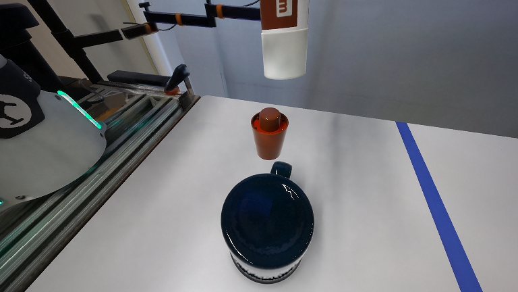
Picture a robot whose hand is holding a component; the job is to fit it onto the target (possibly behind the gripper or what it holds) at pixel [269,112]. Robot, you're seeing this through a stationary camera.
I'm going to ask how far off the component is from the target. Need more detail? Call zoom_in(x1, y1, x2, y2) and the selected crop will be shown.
zoom_in(190, 0, 350, 160)
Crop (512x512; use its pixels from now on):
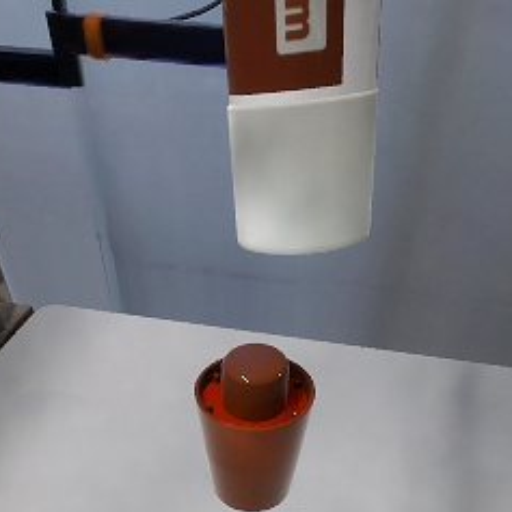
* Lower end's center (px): (302, 236)
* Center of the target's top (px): (255, 360)
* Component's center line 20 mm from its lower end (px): (301, 53)
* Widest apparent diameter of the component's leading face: 132 px
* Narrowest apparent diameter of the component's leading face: 34 px
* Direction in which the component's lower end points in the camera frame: [0.10, 0.80, 0.59]
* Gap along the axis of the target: 15.4 mm
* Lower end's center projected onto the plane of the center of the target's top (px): (293, 332)
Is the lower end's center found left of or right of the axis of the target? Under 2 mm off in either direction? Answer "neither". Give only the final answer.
Right
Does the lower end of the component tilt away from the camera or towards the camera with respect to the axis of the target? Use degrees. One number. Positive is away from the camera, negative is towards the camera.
-11
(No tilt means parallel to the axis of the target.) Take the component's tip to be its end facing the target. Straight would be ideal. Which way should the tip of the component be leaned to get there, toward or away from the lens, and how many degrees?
Away from the lens, 11°
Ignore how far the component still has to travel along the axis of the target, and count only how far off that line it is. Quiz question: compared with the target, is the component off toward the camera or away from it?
Away from it
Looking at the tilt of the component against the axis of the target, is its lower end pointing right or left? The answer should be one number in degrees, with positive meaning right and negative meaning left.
+6
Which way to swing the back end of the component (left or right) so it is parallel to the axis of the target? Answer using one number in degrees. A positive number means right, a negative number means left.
+6
